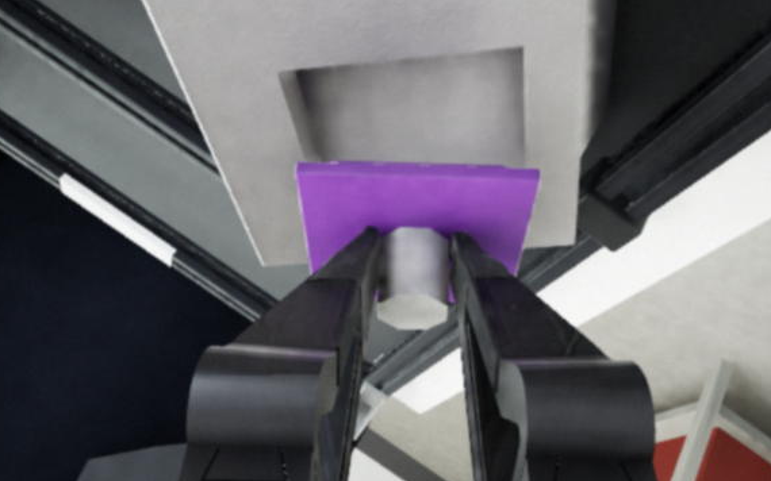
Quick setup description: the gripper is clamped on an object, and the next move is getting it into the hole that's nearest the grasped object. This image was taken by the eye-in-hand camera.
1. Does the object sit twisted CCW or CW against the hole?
It sits twisted 9° CW.

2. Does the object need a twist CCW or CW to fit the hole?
It needs a 9° twist CCW.

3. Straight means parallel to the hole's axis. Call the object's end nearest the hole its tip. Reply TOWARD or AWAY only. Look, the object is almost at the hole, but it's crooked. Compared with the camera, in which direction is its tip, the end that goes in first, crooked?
TOWARD

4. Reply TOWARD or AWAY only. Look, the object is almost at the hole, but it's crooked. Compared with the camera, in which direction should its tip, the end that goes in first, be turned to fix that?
AWAY

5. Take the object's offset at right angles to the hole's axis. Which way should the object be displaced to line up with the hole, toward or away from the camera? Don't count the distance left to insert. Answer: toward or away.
toward

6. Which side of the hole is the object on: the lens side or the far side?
the far side

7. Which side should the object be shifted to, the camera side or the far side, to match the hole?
The camera side, 5.6 mm.
